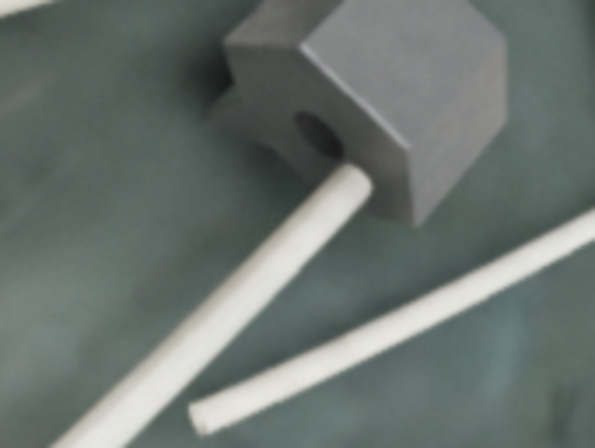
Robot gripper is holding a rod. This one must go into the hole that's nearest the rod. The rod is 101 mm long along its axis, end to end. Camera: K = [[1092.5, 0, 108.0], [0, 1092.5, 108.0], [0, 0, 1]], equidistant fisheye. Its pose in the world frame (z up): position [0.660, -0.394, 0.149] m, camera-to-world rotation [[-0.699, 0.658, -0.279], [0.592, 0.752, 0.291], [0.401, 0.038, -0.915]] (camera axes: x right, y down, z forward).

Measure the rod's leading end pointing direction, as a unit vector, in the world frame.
[-0.98, 0.12, -0.16]

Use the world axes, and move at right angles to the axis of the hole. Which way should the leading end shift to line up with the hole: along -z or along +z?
-z

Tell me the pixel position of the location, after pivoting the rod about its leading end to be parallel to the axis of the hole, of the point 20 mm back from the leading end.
x=250, y=292

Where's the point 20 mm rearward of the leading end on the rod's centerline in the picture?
x=256, y=281

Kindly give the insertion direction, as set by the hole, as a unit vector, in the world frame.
[-1.00, 0.00, 0.00]

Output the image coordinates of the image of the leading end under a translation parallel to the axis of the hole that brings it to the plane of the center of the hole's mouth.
x=361, y=173

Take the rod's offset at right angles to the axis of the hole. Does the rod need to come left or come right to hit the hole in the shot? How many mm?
Left, 7 mm

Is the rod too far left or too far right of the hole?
right

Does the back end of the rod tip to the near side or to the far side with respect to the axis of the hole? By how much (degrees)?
Near side, 11°

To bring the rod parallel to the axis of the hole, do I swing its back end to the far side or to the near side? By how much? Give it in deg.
Far side, 11°

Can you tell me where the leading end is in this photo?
x=354, y=180

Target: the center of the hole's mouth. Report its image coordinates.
x=319, y=135
